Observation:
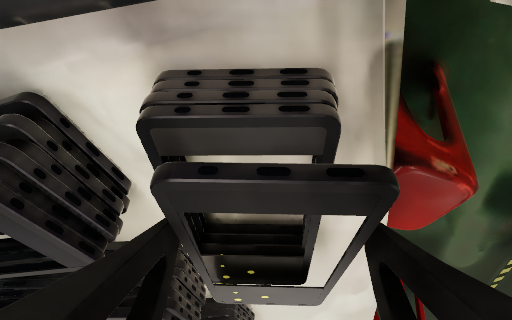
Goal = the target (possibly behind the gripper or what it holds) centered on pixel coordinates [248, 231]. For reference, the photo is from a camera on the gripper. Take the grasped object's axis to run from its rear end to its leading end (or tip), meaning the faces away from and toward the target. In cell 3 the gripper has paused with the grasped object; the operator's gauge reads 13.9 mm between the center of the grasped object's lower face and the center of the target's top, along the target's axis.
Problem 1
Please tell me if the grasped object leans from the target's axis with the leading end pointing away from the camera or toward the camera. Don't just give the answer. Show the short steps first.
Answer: If it were straight, the grasped object would be seen about 66° from end-on
It's seen about 71° from end-on
Its rear end leans 71 - 66 = 5° away from the camera, so its leading end points toward the camera
Answer: toward

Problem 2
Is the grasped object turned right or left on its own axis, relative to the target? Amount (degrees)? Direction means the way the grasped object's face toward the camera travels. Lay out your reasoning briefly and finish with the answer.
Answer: Across its leading end, its midline runs from (196, 254) to (343, 258)
Matched to the target, that would run from (197, 255) to (343, 257)
So it's rolled about 1° right
Answer: 1 degree right

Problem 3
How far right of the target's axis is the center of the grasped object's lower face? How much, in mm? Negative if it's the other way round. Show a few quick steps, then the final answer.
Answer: Leading end at (269, 256), target at (248, 231)
Gap along the axis ≈ 13.9 mm
Pushed straight on, it lands at (269, 232)
Its miss has a component of 20.6 px right
Scale that way ≈ 1.83 px/mm
Offset = 20.6 / 1.83 = 11.3 mm
Answer: 11.3

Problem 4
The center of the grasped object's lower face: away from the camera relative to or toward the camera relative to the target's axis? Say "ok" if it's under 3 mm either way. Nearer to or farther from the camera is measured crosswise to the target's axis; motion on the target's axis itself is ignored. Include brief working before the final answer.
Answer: Leading end at (269, 256), target at (248, 231)
Gap along the axis ≈ 13.9 mm
Pushed straight on, it lands at (269, 232)
Its miss has a component of 0.5 px toward the camera
Scale that way ≈ 0.89 px/mm
Offset = 0.5 / 0.89 = 0.6 mm
Answer: ok

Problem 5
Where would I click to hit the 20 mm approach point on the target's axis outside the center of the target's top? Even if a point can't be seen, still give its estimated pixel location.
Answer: (246, 267)

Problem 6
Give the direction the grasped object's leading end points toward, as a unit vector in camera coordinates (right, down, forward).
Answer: [0.03, -0.80, 0.60]

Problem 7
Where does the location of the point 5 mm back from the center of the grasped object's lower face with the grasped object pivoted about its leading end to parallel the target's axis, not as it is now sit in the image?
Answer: (269, 266)

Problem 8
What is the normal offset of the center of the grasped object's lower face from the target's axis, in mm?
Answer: 11.3
